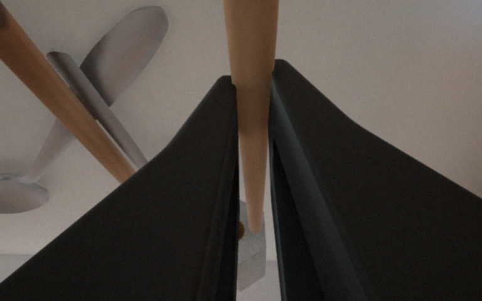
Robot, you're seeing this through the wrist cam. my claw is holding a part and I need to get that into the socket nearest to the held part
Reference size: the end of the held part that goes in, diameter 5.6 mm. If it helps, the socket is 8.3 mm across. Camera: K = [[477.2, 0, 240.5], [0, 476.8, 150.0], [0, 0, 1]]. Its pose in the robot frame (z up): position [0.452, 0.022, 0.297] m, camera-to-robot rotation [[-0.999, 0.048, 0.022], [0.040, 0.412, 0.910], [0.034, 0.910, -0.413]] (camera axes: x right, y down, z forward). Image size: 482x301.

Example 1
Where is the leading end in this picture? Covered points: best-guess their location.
(255, 227)
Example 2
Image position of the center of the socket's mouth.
(232, 230)
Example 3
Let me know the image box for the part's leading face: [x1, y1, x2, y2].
[248, 220, 261, 233]
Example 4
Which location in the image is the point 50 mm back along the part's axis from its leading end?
(254, 175)
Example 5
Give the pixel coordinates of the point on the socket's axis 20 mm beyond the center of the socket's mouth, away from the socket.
(229, 215)
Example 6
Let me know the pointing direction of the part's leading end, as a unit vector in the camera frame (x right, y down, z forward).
[0.03, 0.42, 0.91]
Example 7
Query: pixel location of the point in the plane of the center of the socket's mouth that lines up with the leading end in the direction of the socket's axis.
(255, 234)
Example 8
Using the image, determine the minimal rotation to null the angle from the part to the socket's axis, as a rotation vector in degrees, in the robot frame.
[0, 0, 0]
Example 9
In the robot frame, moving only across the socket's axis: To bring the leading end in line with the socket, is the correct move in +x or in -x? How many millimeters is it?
+x, 8.5 mm
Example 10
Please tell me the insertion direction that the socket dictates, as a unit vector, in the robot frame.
[0.00, 1.00, 0.00]
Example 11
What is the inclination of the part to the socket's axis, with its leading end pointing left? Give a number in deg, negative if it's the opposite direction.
0.4
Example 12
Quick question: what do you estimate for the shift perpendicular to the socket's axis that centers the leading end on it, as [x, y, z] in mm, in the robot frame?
[8.5, 0.0, -2.1]
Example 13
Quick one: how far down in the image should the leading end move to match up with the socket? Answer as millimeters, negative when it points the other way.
-1.8
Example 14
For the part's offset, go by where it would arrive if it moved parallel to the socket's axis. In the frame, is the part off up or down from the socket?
down
